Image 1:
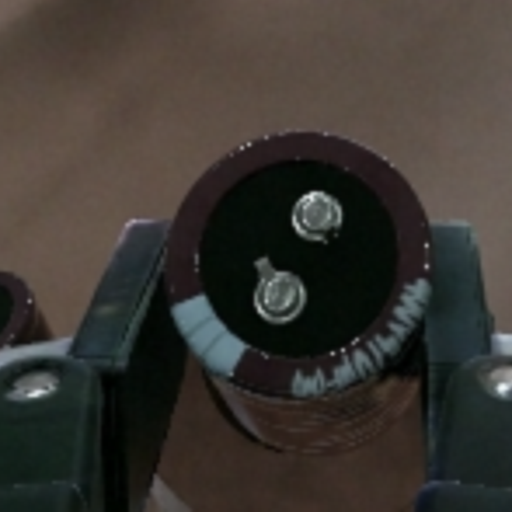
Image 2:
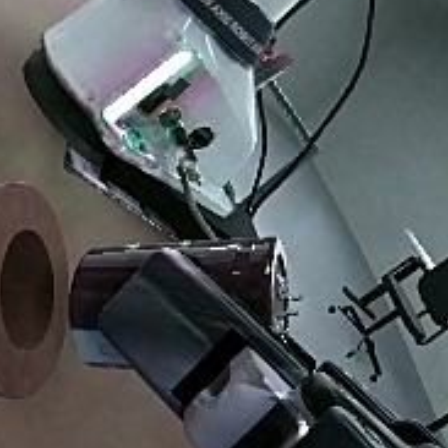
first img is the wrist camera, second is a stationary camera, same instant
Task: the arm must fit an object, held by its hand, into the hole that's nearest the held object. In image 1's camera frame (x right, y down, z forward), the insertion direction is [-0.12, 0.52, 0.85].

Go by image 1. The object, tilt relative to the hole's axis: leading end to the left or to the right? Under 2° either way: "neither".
right
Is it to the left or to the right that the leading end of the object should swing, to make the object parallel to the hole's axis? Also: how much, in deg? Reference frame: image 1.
left, 8°
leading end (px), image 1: (320, 345)
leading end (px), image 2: (97, 307)
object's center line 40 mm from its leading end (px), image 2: (257, 306)
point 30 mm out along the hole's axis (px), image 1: (319, 293)
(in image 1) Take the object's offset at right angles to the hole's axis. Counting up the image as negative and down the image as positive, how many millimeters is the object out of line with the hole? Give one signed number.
+4.2 mm
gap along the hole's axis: 18.3 mm
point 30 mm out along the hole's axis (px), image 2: (142, 289)
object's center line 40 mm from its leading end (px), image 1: (301, 268)
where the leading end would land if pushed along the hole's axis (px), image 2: (31, 306)
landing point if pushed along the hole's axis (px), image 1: (309, 374)
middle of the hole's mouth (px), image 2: (29, 290)
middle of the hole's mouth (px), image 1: (302, 346)
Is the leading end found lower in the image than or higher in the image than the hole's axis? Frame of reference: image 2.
lower
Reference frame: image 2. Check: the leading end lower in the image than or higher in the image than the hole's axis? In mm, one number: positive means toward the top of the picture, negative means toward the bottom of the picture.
-4.2
